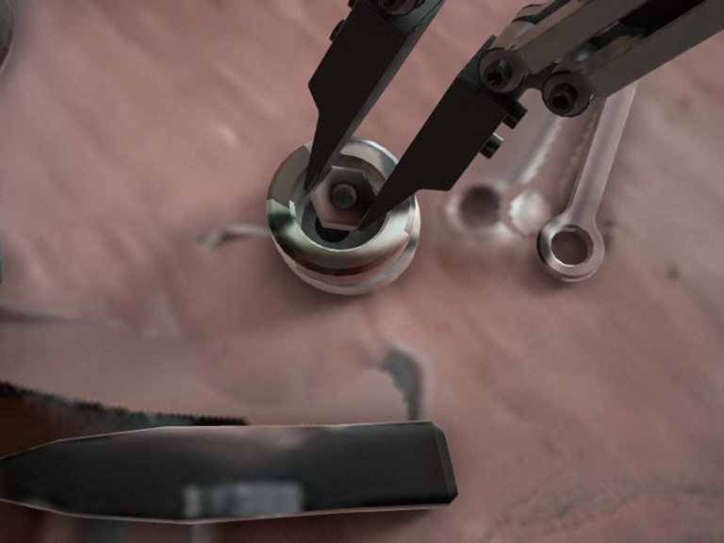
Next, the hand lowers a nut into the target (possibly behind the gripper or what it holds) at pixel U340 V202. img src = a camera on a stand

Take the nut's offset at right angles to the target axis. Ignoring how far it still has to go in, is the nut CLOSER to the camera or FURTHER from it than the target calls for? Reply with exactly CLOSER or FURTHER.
CLOSER
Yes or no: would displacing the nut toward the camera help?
No
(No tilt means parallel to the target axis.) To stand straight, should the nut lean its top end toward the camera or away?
away
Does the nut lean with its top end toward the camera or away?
toward
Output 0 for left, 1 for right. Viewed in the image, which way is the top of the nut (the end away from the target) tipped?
1
